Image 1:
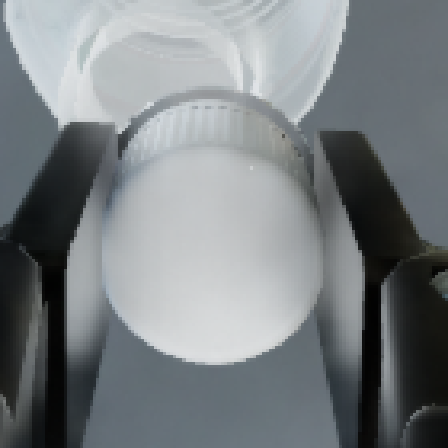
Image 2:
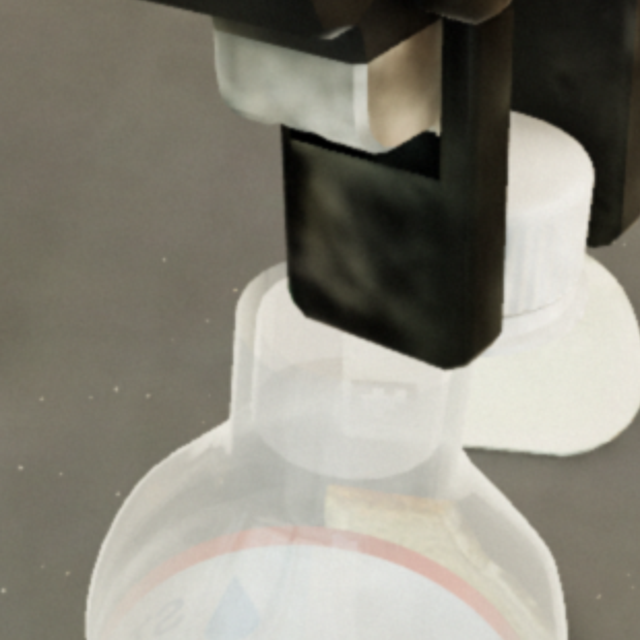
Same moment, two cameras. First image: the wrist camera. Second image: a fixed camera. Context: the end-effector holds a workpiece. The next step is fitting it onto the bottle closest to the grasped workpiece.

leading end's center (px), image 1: (211, 190)
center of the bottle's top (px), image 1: (158, 111)
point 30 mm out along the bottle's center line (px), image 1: (139, 243)
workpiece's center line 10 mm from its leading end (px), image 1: (210, 229)
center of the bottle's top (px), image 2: (357, 320)
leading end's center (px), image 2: (459, 288)
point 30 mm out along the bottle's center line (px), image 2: (384, 80)
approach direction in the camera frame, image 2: [-0.02, 0.83, 0.55]
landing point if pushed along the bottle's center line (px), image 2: (453, 322)
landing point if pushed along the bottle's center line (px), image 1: (211, 171)
